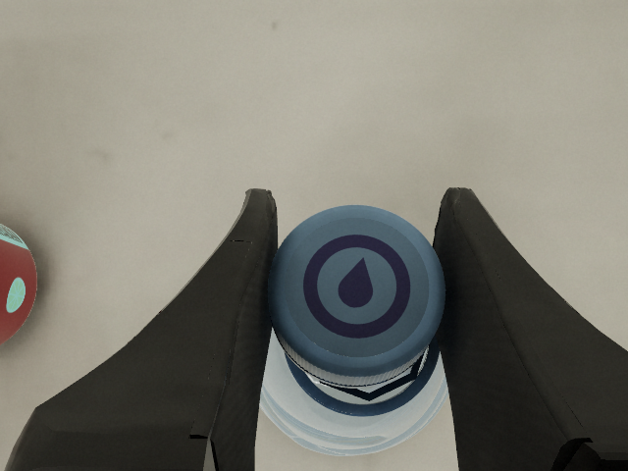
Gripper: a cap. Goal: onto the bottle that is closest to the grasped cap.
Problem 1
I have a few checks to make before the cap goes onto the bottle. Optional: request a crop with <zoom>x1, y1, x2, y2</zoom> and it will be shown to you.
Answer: <zoom>170, 111, 530, 471</zoom>
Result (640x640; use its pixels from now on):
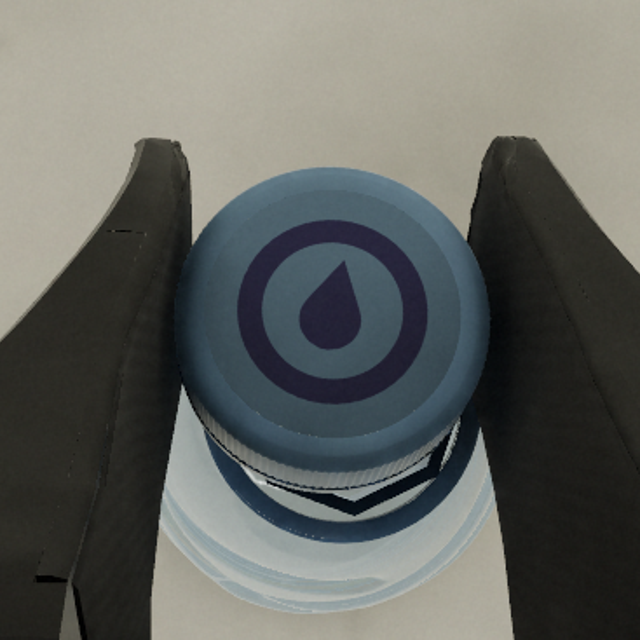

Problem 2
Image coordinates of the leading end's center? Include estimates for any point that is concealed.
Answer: (326, 342)

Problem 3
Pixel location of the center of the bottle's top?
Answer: (346, 393)

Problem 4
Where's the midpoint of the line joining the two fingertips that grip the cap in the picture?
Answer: (326, 227)

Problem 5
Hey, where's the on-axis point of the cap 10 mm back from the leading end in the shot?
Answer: (330, 318)

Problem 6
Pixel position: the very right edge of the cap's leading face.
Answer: (474, 342)

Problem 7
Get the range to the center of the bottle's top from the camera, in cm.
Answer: 13.3 cm

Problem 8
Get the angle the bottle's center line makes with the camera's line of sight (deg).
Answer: 4.1

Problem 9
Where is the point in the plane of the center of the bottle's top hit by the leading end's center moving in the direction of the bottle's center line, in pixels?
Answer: (325, 345)

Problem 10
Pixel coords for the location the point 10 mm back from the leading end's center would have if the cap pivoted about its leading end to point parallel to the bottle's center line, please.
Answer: (330, 334)

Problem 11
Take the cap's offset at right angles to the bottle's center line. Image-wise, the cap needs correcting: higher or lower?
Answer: Lower

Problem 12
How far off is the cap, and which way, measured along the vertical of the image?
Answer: 5.2 mm toward the top

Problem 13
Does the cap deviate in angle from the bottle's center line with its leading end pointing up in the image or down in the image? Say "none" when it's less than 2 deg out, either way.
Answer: Down

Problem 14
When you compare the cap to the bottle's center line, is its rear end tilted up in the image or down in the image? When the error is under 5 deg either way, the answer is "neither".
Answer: Up

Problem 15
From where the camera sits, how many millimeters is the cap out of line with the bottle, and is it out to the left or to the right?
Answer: 2.3 mm, to the left
